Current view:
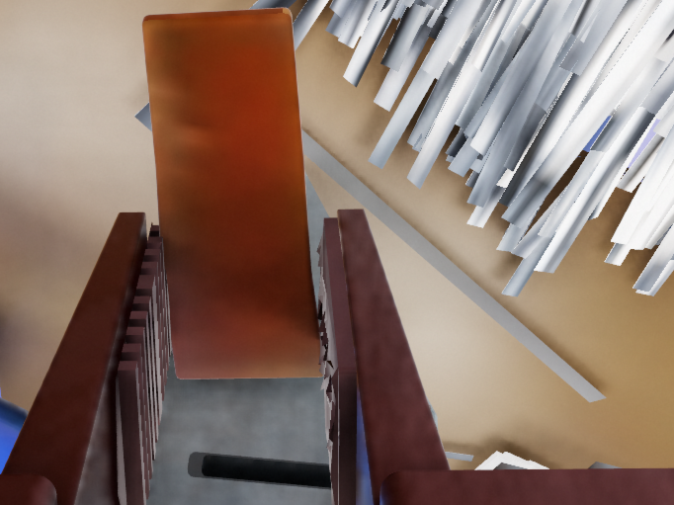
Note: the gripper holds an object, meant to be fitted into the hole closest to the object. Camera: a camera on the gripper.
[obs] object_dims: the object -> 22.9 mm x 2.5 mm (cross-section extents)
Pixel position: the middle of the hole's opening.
[281, 472]
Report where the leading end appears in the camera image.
[250, 374]
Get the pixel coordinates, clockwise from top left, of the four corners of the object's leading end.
[177, 369], [325, 366], [325, 379], [175, 382]
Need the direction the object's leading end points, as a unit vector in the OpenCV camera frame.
[0.07, 0.79, 0.62]
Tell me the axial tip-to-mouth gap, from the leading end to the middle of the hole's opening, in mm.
11.7
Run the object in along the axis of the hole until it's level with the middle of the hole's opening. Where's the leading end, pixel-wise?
[245, 423]
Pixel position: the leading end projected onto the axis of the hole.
[287, 423]
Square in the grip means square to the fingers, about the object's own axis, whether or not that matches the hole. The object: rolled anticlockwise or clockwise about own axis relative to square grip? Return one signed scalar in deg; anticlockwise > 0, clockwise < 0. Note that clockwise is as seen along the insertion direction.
-1
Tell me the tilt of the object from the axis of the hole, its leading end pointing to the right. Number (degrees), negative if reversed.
7
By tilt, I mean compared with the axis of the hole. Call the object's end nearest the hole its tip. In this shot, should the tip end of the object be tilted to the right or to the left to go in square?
It should be tilted to the left.
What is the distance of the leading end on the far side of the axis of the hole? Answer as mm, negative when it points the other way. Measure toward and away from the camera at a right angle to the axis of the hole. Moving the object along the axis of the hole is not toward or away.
8.6
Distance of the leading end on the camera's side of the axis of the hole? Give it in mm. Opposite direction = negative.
-8.6
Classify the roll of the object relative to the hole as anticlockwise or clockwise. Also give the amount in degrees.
2° anticlockwise
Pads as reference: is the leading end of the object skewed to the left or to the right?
Right
